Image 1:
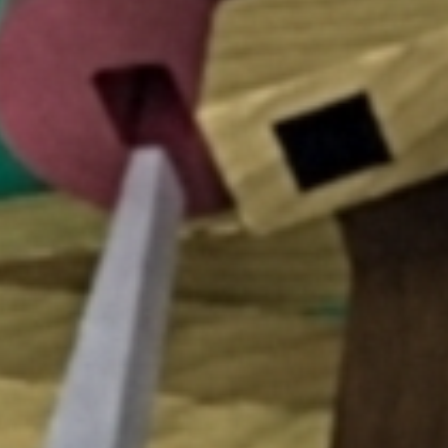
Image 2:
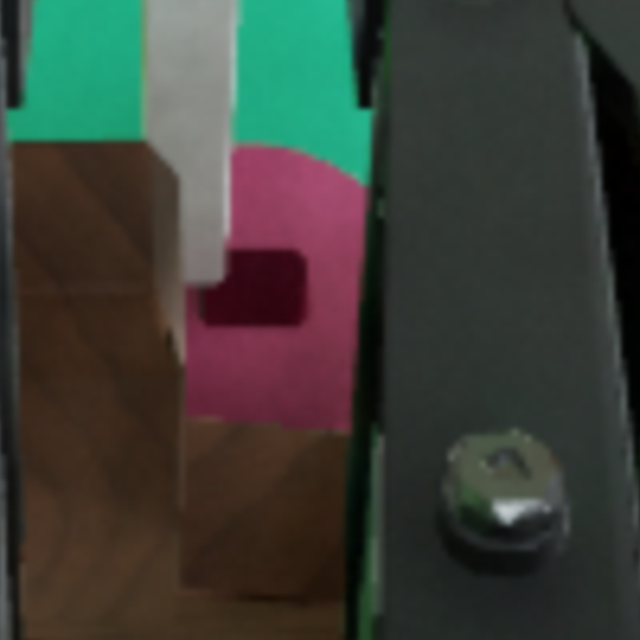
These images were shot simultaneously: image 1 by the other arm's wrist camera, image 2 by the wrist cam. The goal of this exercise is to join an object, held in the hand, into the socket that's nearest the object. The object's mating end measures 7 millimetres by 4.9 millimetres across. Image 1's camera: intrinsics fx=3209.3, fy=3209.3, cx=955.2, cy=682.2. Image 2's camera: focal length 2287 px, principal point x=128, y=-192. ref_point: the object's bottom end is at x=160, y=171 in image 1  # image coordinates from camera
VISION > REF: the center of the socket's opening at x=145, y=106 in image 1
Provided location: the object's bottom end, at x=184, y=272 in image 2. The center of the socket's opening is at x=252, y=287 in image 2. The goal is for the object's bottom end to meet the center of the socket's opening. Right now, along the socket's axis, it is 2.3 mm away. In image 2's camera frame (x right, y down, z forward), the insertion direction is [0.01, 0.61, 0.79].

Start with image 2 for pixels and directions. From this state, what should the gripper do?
Move the object 6 mm to the right. Then push it straight in.
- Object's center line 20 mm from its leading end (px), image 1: x=125, y=324
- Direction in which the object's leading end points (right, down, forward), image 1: [0.01, -0.79, 0.62]
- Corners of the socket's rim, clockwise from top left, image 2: x=195, y=248, x=306, y=247, x=310, y=327, x=198, y=328
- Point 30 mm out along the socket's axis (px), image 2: x=267, y=115
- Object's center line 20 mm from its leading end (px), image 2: x=186, y=153
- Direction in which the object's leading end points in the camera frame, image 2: [0.01, 0.64, 0.77]
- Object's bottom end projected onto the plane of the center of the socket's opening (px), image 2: x=184, y=284
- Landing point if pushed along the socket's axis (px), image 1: x=163, y=154

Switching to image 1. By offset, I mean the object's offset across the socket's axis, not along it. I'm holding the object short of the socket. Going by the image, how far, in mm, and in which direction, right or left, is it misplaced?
3 mm, right

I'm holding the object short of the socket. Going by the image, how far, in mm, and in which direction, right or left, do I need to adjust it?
3 mm, left
